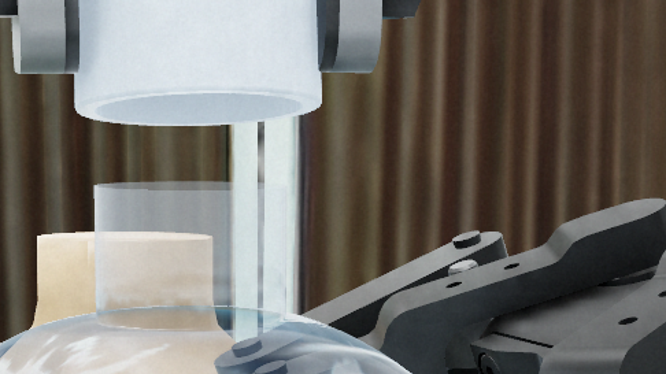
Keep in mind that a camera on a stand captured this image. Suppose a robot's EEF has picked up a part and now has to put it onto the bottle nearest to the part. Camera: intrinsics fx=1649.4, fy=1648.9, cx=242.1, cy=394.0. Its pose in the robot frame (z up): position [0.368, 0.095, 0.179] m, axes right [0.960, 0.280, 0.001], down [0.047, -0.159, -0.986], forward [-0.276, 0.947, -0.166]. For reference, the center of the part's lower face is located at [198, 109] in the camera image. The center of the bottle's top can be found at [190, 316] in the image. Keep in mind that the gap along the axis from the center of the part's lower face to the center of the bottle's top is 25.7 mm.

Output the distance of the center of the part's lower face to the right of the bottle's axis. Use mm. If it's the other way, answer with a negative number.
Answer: 1

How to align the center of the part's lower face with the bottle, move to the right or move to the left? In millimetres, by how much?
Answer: Left, 1 mm

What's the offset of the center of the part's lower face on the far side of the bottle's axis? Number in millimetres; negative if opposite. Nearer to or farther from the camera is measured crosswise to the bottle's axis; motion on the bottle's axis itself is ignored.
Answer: -8

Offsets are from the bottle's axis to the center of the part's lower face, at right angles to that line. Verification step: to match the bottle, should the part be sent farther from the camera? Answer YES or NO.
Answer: YES

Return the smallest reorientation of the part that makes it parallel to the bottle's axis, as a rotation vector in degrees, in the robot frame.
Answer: [7, 4, 0]

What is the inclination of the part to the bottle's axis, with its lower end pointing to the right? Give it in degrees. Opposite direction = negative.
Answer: 1

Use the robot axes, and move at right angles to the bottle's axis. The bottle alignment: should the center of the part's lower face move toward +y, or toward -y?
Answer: +y

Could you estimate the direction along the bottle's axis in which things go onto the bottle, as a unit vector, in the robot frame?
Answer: [0.00, 0.00, -1.00]

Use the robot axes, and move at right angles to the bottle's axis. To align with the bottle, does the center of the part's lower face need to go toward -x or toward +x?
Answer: -x

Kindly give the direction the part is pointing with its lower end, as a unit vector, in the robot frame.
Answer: [0.07, -0.12, -0.99]

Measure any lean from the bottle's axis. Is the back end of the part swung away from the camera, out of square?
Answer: Yes

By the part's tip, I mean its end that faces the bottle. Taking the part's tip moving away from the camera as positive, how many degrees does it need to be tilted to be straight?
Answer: 8°
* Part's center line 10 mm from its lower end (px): [196, 25]
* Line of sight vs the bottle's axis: 83 degrees
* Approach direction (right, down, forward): [0.00, 0.99, 0.17]
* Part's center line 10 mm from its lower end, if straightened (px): [198, 23]
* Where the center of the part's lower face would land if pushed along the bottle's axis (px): [199, 324]
